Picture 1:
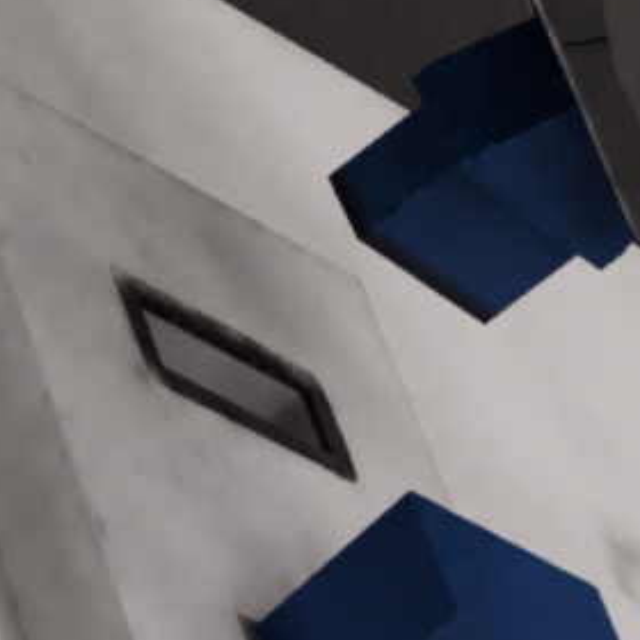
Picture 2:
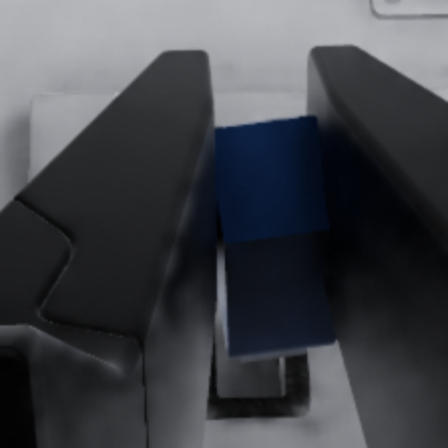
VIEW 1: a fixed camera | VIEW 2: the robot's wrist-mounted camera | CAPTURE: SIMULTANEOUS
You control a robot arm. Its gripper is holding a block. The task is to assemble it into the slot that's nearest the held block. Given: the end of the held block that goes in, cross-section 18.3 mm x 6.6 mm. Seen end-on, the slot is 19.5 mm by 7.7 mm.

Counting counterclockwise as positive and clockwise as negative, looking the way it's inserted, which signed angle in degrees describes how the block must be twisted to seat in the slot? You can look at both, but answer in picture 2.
-7°

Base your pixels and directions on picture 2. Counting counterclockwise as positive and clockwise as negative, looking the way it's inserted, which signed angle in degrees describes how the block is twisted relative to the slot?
7°

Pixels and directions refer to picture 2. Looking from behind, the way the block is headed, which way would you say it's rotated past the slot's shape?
Counterclockwise.

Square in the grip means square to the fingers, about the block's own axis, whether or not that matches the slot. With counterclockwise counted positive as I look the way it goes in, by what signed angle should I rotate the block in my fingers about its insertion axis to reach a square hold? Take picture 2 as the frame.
-6°

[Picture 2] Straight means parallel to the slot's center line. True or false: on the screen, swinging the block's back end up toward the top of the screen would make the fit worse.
True

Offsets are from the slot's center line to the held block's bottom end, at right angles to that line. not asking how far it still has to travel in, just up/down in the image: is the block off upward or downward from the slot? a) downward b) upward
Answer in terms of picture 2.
b
